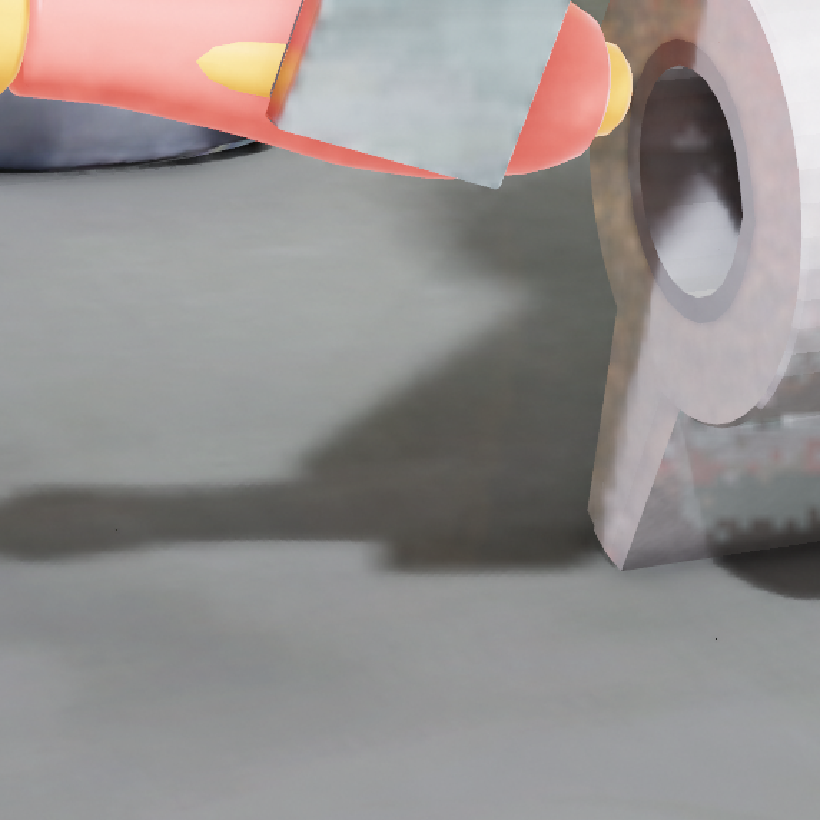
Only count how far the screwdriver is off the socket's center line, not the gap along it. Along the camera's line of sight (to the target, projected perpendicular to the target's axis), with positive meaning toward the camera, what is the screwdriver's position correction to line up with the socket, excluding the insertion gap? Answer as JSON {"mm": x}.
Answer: {"mm": -8}
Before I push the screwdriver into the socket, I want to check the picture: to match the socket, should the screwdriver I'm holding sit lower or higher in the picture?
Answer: lower
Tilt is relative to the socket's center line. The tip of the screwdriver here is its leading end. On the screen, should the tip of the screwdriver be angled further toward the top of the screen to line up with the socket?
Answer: Yes
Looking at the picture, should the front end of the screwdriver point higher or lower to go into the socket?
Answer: higher
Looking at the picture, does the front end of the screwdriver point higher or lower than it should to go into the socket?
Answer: lower
